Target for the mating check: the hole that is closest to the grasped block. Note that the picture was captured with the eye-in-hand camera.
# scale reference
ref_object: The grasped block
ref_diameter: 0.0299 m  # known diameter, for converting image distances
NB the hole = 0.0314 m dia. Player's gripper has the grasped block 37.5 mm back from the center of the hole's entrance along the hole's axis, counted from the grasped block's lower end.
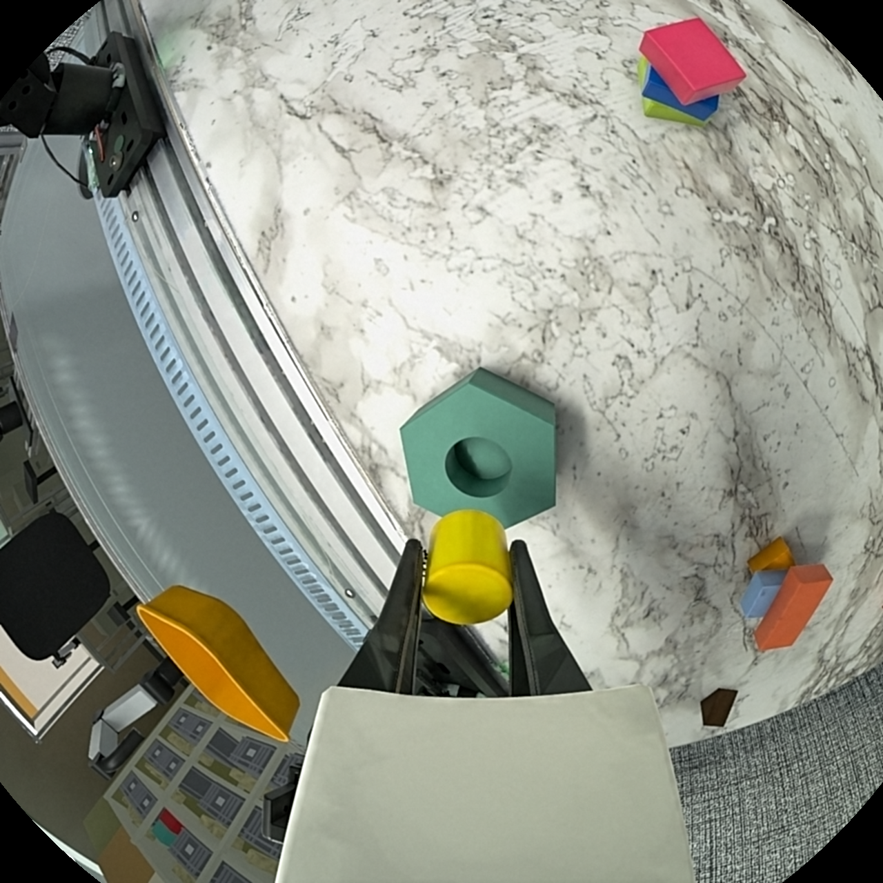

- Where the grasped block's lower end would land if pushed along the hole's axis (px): [484, 490]
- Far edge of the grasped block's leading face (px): [457, 567]
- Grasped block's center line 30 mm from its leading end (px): [468, 596]

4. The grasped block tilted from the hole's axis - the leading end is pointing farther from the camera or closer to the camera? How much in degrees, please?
Farther, 3.6°
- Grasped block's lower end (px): [467, 540]

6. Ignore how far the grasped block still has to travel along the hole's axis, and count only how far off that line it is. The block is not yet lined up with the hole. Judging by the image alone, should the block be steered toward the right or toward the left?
Toward the left

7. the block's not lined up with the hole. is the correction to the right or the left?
to the left

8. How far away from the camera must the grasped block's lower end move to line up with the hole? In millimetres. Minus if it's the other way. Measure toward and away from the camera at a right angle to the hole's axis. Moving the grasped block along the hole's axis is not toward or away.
-10.3

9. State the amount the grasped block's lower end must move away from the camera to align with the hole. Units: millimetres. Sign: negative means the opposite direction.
-10.3
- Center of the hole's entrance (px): [478, 468]
